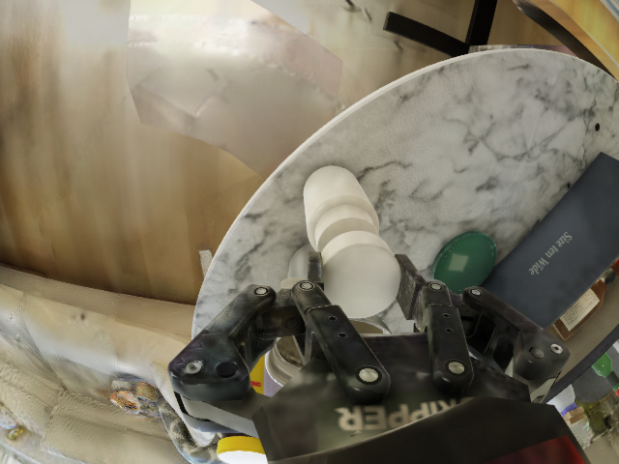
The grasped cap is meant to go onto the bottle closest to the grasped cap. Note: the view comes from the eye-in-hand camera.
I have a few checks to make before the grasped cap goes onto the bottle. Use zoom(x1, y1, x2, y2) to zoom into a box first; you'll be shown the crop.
zoom(290, 190, 430, 330)
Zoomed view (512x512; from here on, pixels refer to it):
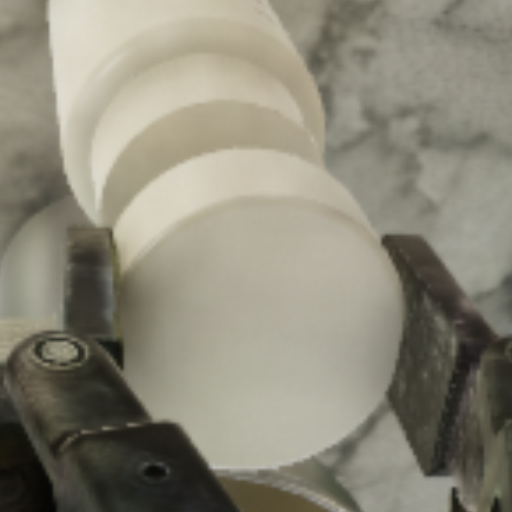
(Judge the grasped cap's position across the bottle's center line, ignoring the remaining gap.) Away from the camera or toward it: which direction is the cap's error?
Away from the camera.
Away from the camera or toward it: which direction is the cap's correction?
Toward the camera.
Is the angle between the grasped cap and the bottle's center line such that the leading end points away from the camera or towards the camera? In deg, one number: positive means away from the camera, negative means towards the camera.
9
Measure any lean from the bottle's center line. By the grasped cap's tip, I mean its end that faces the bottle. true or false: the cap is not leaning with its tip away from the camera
false
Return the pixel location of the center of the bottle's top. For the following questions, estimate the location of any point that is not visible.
(217, 209)
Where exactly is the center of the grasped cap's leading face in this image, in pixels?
(240, 284)
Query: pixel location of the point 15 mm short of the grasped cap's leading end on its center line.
(255, 331)
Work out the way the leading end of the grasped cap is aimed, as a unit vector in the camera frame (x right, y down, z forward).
[-0.01, -0.35, 0.94]
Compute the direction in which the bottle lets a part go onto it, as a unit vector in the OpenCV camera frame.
[-0.05, -0.48, 0.87]
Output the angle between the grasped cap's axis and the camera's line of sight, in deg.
29°
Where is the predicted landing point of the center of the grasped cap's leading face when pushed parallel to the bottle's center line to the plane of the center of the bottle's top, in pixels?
(220, 221)
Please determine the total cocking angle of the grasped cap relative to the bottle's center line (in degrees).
9°
